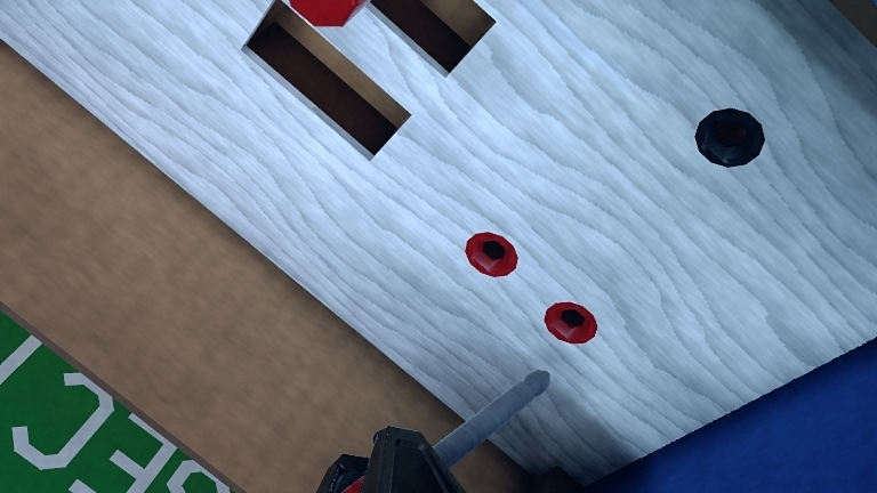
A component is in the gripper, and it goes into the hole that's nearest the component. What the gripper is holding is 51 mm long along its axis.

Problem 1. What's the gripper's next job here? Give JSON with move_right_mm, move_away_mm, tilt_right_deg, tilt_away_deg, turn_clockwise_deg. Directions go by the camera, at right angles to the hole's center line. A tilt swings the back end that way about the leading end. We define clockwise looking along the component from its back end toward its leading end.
{"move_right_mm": 0.8, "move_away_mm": 0.7, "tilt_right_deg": 18, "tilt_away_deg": 12, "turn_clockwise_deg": 0}
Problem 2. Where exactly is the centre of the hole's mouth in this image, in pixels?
(570, 323)
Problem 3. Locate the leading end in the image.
(546, 374)
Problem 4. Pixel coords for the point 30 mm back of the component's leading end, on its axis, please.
(449, 450)
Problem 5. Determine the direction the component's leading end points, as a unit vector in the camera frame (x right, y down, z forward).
[0.57, -0.27, 0.77]
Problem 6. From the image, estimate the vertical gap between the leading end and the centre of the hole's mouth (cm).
1.54 cm
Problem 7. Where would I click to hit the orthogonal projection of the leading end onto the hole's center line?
(550, 378)
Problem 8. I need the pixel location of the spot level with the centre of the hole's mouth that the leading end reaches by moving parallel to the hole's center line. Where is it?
(567, 319)
